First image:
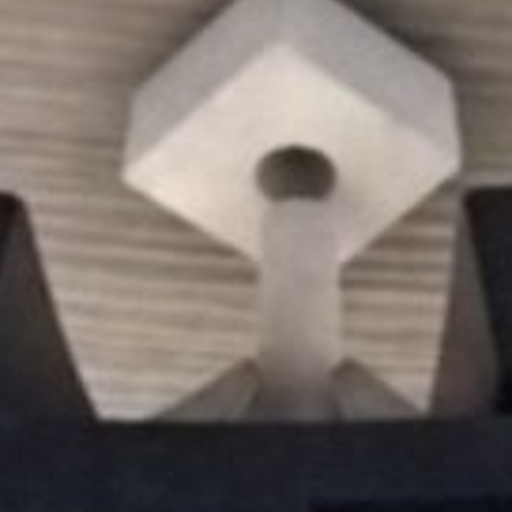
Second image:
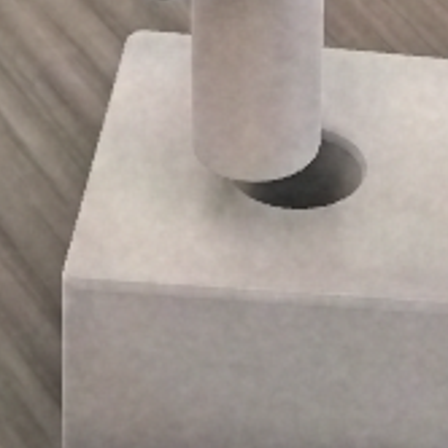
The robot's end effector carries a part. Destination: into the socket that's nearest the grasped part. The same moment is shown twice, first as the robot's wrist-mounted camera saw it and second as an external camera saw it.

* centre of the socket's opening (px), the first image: (295, 178)
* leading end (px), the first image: (299, 222)
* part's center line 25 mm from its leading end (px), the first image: (298, 387)
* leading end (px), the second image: (255, 144)
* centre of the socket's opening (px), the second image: (297, 163)
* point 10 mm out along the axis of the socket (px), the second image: (302, 48)
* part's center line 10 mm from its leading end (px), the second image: (257, 28)
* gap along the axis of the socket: 3.5 mm
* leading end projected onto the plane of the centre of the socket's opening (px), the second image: (254, 185)
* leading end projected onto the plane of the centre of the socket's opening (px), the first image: (299, 202)
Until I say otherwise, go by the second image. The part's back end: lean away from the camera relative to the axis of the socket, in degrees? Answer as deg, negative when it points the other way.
-1
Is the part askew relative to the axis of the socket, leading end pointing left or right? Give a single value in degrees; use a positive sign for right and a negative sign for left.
1
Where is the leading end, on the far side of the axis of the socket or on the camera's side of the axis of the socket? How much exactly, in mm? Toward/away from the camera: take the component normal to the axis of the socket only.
camera's side, 2.7 mm
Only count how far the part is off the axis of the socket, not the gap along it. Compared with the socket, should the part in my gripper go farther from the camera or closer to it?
It should go farther from the camera.
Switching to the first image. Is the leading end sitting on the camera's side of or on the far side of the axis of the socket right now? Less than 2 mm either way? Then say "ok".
far side
